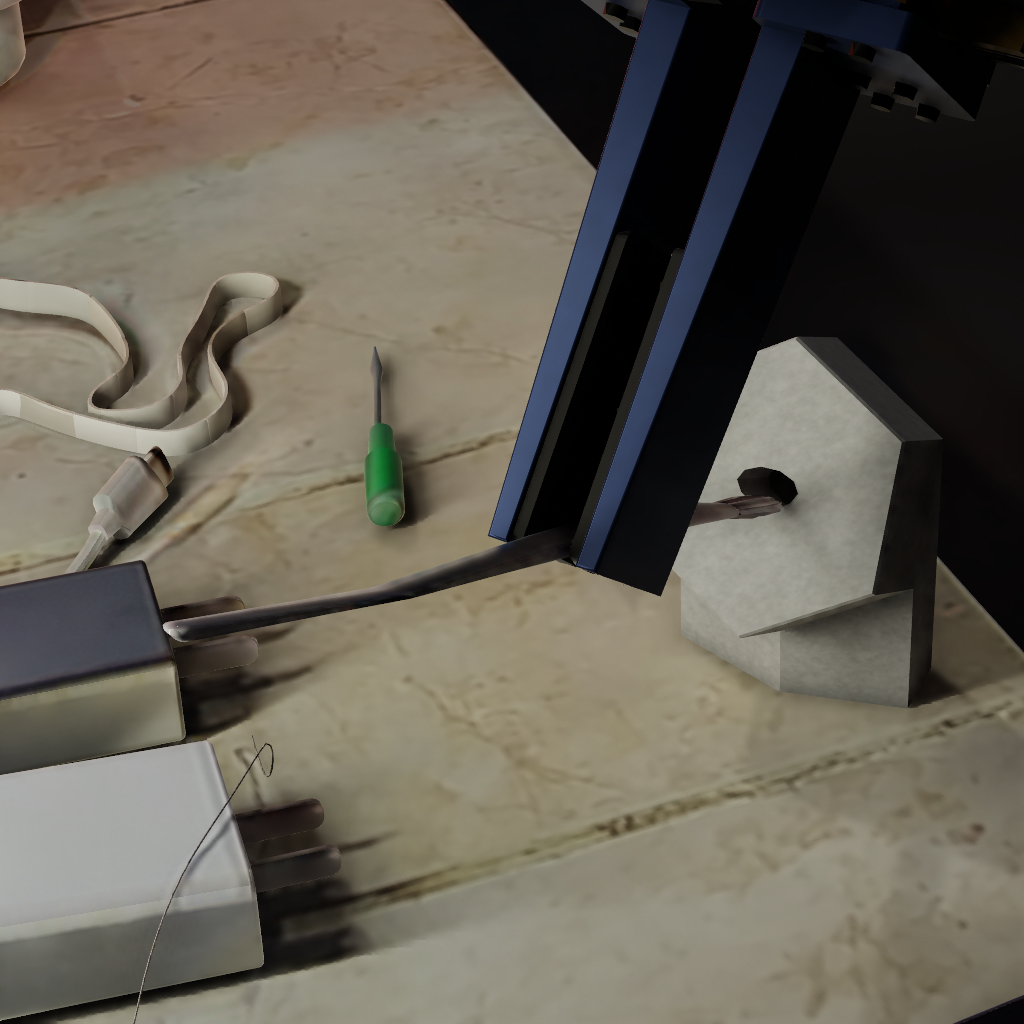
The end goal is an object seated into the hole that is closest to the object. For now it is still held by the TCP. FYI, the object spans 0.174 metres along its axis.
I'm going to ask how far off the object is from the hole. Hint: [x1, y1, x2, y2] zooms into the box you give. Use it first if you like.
[680, 440, 840, 600]
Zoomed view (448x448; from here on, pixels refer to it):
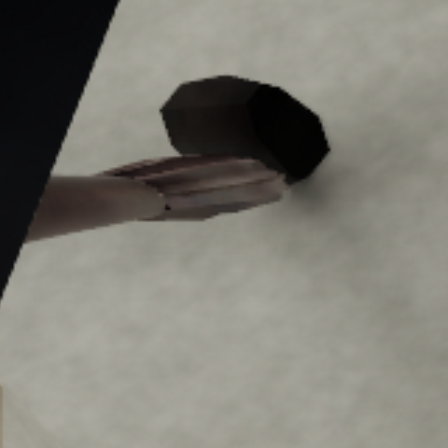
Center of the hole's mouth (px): (243,136)
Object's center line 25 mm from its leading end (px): (72,214)
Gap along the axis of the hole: 1.0 mm
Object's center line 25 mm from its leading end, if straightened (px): (78,191)
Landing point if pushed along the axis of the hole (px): (257,174)
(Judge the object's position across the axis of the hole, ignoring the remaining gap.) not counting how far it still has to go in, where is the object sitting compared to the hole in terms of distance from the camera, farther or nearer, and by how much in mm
nearer, 0.8 mm
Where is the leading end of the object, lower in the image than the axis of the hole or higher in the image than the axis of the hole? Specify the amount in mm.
Lower, 2.5 mm
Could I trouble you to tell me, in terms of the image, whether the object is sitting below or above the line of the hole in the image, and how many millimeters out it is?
Below, 2.5 mm
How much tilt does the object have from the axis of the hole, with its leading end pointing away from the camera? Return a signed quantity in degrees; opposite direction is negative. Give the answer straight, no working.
-1
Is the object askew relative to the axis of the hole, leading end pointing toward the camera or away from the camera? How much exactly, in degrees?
Toward, 1°
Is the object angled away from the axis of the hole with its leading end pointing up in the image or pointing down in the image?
Up
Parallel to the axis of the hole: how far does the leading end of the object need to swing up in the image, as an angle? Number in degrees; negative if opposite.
-3
